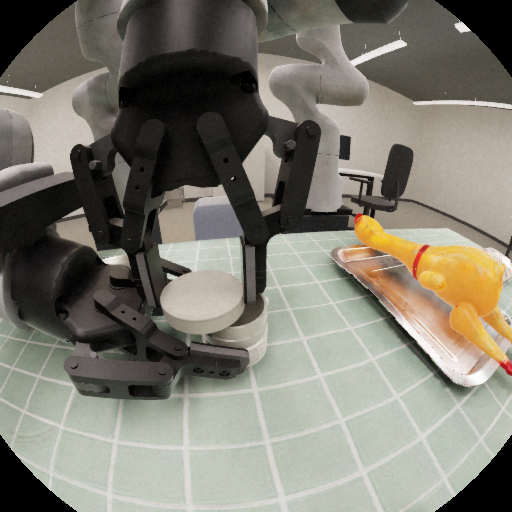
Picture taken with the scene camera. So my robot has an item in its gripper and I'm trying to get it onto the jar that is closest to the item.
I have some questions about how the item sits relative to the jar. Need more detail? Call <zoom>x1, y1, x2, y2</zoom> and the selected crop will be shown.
<zoom>90, 180, 310, 400</zoom>
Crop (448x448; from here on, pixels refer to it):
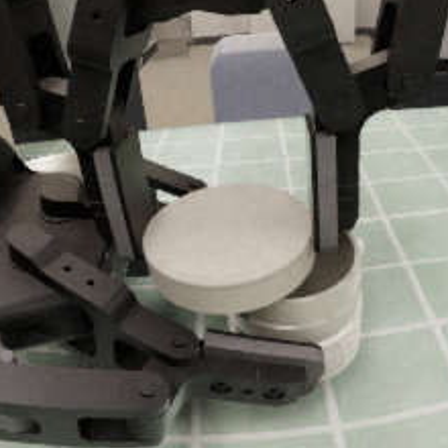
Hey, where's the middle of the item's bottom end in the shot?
[231, 254]
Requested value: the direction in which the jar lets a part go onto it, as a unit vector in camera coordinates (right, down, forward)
[-0.01, 0.89, 0.45]
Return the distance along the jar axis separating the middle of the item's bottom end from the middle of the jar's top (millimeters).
2
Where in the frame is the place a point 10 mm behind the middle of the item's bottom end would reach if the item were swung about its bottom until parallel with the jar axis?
[227, 229]
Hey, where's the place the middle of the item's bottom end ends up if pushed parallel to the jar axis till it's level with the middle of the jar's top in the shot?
[232, 259]
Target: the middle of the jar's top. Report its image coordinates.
[289, 251]
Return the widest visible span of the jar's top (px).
141
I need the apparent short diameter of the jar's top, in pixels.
90
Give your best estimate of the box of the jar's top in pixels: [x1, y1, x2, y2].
[219, 212, 359, 302]
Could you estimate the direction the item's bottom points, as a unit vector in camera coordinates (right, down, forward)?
[0.01, 0.90, 0.44]
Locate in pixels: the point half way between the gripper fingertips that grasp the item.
[227, 234]
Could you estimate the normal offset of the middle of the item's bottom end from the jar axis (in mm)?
19
